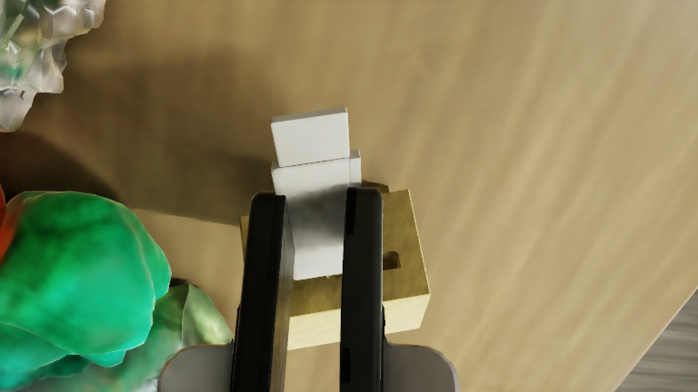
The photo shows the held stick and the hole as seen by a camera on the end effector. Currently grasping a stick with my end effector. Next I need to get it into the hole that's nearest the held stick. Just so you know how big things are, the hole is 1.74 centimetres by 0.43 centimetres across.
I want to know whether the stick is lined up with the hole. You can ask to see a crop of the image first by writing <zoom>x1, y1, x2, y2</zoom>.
<zoom>200, 100, 450, 350</zoom>
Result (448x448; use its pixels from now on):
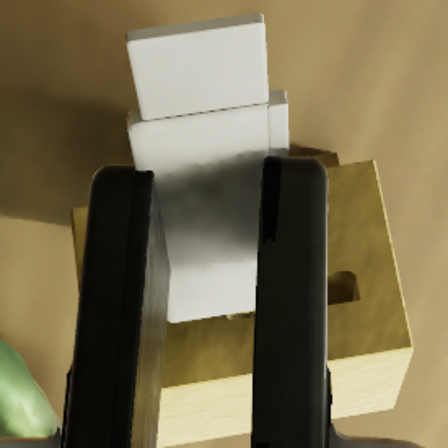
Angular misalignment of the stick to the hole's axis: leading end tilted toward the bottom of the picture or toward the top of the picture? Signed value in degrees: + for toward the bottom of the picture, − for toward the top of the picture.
11
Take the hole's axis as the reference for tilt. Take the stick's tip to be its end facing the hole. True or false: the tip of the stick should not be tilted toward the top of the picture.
False
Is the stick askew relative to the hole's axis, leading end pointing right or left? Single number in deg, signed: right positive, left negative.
-1
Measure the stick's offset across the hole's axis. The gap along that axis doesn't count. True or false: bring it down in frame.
False
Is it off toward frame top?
No
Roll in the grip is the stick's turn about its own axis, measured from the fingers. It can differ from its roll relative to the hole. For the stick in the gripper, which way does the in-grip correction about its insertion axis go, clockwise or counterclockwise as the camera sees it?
clockwise
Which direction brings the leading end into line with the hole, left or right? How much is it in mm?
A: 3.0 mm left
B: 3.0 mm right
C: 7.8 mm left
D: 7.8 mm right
D
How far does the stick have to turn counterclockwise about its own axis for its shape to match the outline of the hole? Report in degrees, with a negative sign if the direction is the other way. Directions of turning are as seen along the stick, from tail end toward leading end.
0
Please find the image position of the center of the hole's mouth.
(291, 295)
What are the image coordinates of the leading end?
(227, 308)
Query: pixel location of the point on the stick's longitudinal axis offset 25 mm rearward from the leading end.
(216, 207)
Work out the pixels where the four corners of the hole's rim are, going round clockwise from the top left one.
(222, 290), (354, 269), (360, 300), (227, 322)
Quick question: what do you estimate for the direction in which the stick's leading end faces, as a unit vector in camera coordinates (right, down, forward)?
[0.02, 0.53, 0.85]
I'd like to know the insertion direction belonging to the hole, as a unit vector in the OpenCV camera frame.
[0.04, 0.35, 0.94]
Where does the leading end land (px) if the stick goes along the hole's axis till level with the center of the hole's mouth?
(230, 320)
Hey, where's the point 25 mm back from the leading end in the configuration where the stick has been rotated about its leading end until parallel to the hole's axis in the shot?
(212, 250)
